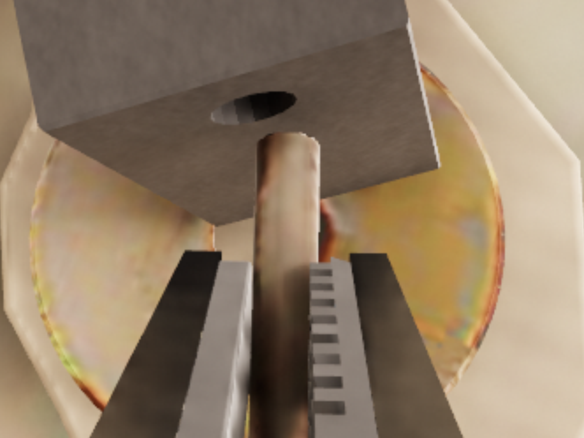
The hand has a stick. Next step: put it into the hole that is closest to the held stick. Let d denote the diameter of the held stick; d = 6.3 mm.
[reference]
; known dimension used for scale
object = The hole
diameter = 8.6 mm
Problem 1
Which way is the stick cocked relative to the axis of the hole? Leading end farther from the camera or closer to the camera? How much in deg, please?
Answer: Farther, 9°
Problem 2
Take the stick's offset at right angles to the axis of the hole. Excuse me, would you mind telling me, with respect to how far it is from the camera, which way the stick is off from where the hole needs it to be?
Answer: Too far from the camera
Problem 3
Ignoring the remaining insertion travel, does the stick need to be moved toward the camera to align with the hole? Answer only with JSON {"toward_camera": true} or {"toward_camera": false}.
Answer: {"toward_camera": true}
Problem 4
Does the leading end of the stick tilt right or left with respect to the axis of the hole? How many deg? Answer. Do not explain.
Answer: Right, 13°
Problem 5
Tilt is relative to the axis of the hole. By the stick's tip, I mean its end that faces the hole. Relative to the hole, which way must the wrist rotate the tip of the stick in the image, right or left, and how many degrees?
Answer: Left, 13 degrees
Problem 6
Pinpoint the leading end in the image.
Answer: (287, 143)
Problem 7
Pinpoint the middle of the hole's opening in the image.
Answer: (253, 108)
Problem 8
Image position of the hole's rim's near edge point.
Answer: (249, 94)
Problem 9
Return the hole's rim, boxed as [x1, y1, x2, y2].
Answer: [210, 91, 296, 124]
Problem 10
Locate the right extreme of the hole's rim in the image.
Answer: (297, 98)
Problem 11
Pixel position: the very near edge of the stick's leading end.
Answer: (286, 130)
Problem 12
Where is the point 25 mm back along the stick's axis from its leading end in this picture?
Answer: (283, 388)
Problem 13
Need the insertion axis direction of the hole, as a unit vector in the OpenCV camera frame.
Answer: [-0.21, -0.97, 0.12]
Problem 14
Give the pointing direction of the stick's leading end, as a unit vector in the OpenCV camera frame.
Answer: [0.02, -0.97, 0.25]
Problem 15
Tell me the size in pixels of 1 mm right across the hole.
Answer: 10.2
